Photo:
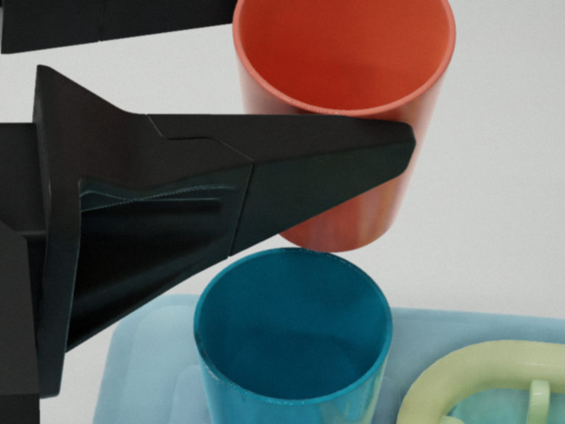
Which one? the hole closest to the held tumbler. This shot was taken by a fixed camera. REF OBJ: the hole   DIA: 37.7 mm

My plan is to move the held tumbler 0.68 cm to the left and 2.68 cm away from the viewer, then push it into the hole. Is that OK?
Not yet. That move goes the wrong way. Tilt the held tumbler's top 8 degrees away from the viewer, pivoting on its leading end. Shift the held tumbler 0.68 cm to the left and 2.68 cm toward the viewer. Then slide it straight in.
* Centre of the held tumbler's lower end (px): [329, 192]
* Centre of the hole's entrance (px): [293, 322]
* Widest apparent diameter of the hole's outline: 187 px
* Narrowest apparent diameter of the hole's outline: 147 px
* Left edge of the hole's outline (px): [198, 319]
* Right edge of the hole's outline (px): [387, 325]
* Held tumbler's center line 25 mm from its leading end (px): [335, 119]
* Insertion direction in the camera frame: [0.02, 0.64, 0.77]
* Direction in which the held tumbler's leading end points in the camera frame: [0.00, 0.53, 0.85]
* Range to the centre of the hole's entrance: 34.0 cm
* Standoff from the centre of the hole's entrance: 1.01 cm
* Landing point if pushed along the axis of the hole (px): [328, 224]
